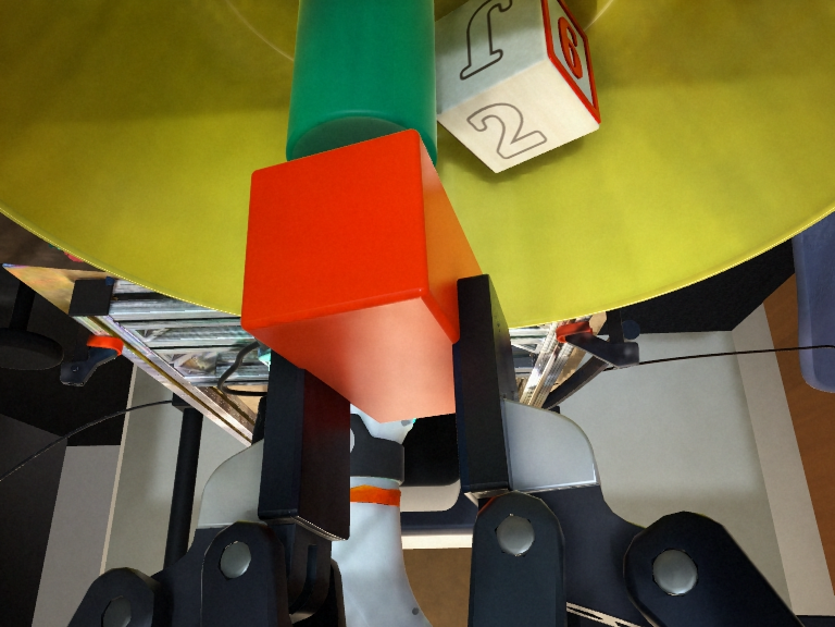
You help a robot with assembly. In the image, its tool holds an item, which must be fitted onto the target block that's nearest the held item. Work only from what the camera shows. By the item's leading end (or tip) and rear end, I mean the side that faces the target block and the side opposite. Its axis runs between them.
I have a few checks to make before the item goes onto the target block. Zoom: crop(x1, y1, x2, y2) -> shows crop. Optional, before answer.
crop(180, 0, 620, 440)
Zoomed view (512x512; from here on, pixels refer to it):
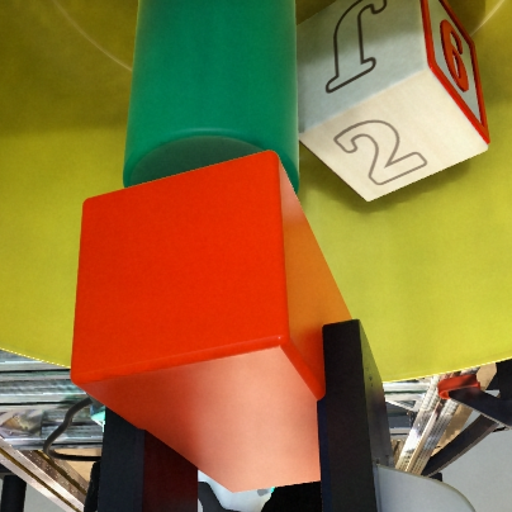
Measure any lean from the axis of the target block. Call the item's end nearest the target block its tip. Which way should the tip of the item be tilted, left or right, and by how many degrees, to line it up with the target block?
Right, 2 degrees
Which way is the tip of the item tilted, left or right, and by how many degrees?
Left, 2 degrees
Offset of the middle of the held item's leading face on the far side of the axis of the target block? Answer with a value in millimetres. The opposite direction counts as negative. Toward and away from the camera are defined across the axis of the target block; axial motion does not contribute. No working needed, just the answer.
+11.7
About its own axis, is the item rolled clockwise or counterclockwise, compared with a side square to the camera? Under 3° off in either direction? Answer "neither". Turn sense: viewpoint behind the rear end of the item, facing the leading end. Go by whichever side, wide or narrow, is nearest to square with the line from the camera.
counterclockwise
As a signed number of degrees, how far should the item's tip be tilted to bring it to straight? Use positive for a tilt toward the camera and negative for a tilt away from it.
+2°
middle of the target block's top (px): (211, 192)
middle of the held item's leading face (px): (245, 275)
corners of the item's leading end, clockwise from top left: (79, 191), (275, 141), (360, 333), (226, 358)
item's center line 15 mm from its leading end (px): (249, 353)
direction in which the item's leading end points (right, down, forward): [-0.06, -0.91, 0.42]
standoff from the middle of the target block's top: 8.5 mm
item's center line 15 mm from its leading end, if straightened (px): (245, 355)
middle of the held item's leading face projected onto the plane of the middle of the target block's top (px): (245, 232)
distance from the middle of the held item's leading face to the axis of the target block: 13.0 mm
